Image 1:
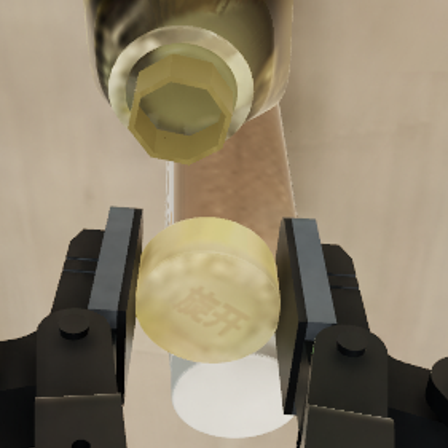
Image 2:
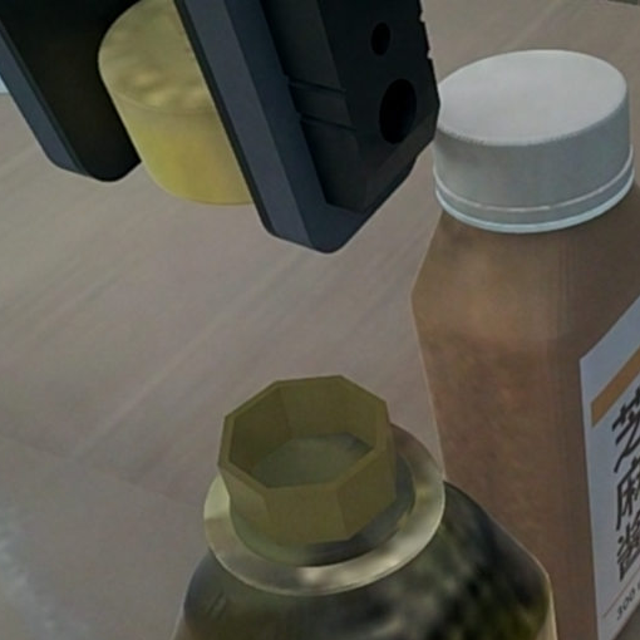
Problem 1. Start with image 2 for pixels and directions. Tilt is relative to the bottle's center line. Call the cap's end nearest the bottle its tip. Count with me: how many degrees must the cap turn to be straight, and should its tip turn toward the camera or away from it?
4 degrees, toward the camera.
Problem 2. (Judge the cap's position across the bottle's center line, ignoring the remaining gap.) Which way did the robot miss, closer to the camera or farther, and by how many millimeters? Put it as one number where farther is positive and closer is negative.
+15.5 mm
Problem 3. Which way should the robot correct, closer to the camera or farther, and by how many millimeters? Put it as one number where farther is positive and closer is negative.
-15.5 mm
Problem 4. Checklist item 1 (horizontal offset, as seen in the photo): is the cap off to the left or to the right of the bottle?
Right
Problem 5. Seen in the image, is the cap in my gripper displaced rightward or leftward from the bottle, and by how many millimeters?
Rightward, 4.6 mm
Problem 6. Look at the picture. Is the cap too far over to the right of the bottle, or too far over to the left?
right
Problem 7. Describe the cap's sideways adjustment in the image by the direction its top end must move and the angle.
Right, 5°
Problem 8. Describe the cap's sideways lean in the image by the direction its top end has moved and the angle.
Left, 5°
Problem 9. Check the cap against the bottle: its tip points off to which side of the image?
Right
